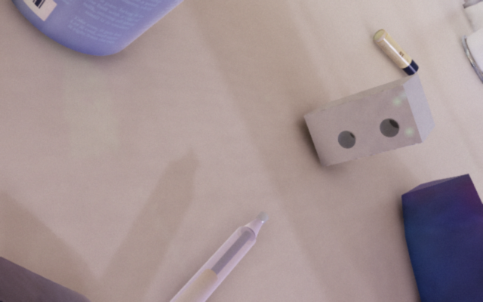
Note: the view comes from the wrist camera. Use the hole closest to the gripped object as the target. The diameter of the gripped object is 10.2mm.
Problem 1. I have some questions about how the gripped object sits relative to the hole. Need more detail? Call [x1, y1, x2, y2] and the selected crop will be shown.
[170, 60, 390, 280]
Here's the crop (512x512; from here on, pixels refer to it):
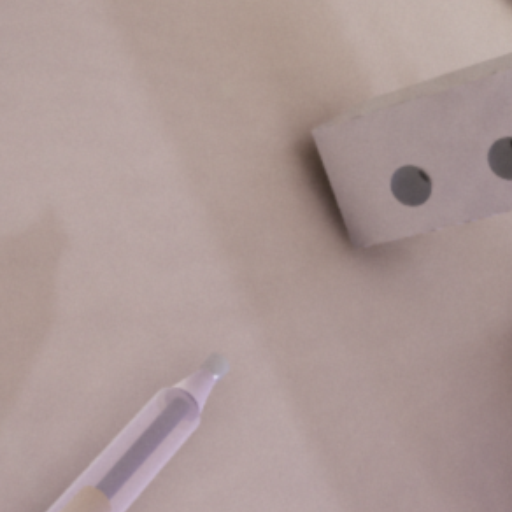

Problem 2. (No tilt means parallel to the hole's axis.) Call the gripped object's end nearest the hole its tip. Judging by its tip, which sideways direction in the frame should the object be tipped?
Left

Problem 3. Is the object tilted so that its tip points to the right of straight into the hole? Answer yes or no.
yes

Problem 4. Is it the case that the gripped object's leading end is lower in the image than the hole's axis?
Yes

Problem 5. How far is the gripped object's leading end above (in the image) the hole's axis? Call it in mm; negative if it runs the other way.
-5.0

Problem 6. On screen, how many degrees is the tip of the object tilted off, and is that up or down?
12°, up

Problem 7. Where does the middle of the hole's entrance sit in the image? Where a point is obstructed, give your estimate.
(410, 185)

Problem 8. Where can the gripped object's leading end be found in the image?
(218, 363)

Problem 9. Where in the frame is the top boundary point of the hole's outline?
(412, 165)

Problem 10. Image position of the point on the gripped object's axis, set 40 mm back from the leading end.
(108, 486)

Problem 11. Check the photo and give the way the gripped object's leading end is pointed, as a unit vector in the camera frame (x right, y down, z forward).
[0.53, -0.46, 0.71]

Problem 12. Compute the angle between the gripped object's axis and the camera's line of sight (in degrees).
48°

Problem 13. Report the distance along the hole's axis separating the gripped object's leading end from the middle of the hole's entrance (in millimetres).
117.6 mm

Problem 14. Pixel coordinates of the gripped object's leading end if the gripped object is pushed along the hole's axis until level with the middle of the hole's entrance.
(407, 201)

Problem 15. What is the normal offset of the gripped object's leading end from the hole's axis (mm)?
5.0 mm
